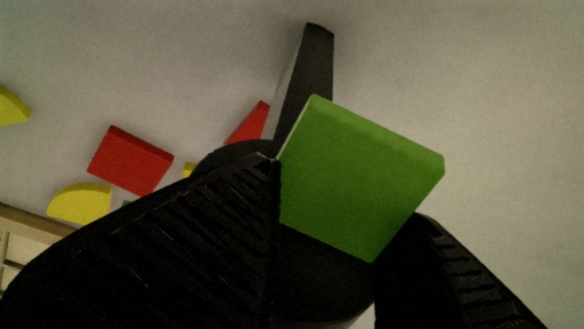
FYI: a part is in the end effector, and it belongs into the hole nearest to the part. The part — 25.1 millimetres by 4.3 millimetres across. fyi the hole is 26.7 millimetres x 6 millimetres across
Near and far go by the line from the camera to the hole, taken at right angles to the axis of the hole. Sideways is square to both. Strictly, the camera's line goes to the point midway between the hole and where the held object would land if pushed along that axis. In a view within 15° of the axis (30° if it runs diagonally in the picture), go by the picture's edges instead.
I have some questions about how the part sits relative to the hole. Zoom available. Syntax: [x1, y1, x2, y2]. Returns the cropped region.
[180, 69, 440, 329]
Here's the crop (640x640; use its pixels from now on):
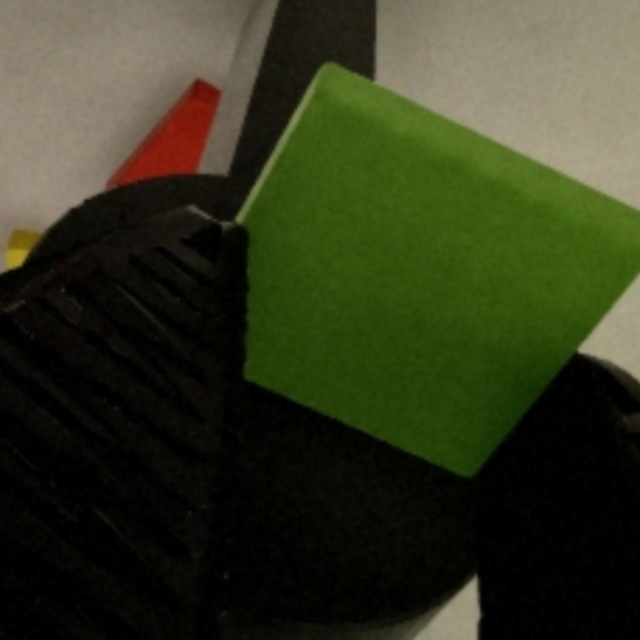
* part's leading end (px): [327, 396]
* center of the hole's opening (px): [276, 374]
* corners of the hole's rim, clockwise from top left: [130, 293], [423, 399], [420, 455], [116, 347]
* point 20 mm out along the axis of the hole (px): [380, 217]
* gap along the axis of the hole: 6.8 mm
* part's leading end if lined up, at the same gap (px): [308, 325]
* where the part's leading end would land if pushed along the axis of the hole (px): [292, 444]

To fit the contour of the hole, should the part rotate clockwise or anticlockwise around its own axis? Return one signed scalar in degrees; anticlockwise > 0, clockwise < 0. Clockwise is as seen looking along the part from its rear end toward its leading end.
5.3

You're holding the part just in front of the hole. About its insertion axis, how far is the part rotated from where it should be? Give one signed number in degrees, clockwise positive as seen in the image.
+5.3°

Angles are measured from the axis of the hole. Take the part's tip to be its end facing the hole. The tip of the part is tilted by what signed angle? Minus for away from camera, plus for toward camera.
+5.5°

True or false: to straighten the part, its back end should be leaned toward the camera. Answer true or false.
true

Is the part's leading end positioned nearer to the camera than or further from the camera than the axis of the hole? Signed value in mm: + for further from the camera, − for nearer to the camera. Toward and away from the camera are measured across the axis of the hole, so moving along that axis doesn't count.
-5.2

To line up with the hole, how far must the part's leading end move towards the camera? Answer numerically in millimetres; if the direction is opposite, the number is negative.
-5.2

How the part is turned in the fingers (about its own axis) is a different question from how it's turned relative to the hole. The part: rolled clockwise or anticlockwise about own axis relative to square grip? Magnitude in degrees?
clockwise, 7.3°

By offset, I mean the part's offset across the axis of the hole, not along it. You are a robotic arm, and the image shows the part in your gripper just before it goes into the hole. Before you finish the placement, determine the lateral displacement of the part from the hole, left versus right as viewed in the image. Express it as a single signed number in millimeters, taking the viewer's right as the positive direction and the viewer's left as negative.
+4.3 mm
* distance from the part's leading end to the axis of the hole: 6.8 mm
